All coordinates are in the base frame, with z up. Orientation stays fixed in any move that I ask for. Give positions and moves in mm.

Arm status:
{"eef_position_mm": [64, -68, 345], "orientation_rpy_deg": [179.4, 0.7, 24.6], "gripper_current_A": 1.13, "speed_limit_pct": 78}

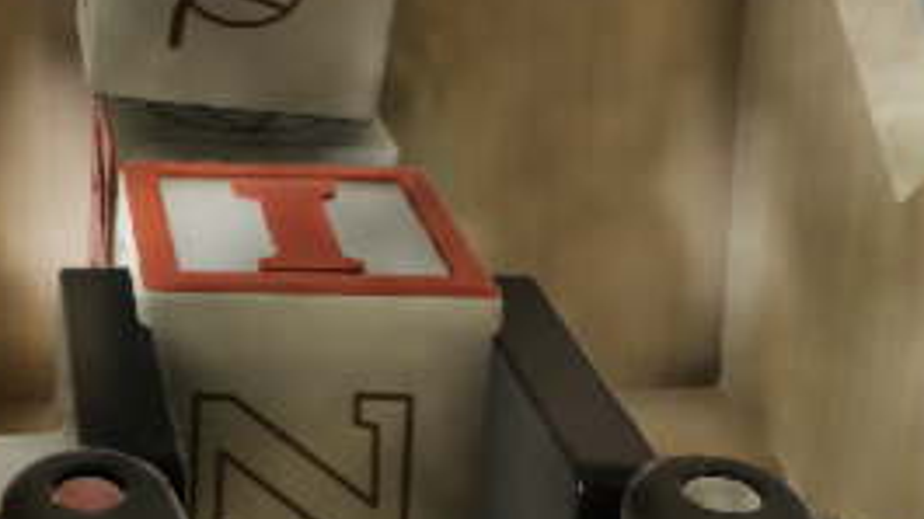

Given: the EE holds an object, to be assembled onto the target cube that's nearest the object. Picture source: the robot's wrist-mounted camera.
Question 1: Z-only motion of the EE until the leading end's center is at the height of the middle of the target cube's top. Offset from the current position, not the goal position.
[0, 0, -15]
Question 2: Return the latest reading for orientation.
[179.4, 0.7, 24.6]
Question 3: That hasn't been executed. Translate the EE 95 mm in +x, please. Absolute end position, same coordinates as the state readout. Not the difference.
[159, -68, 345]
